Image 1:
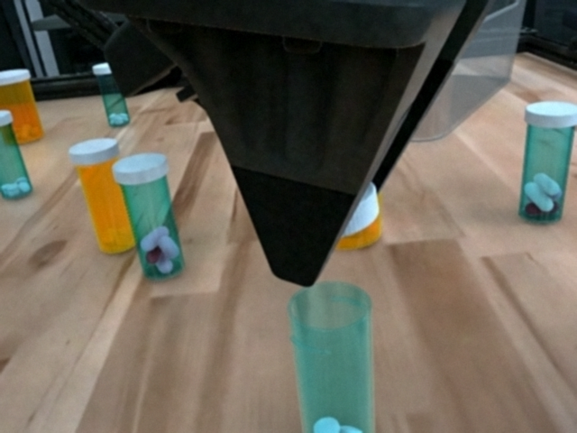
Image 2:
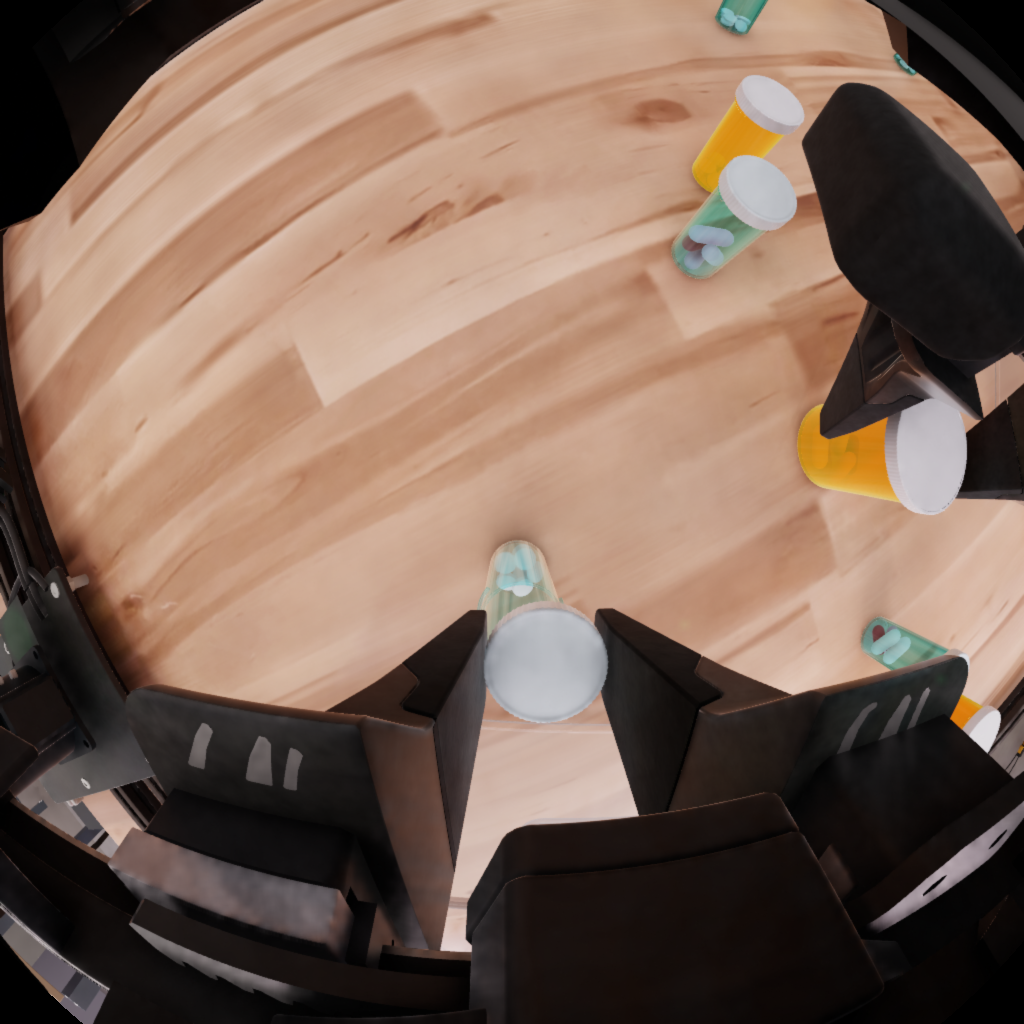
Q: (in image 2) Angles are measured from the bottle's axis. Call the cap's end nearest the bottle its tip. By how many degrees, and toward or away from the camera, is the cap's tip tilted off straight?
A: 6 degrees, away from the camera.

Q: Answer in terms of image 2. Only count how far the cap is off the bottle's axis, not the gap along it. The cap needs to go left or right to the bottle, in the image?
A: Left

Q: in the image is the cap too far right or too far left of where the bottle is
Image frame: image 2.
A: too far right
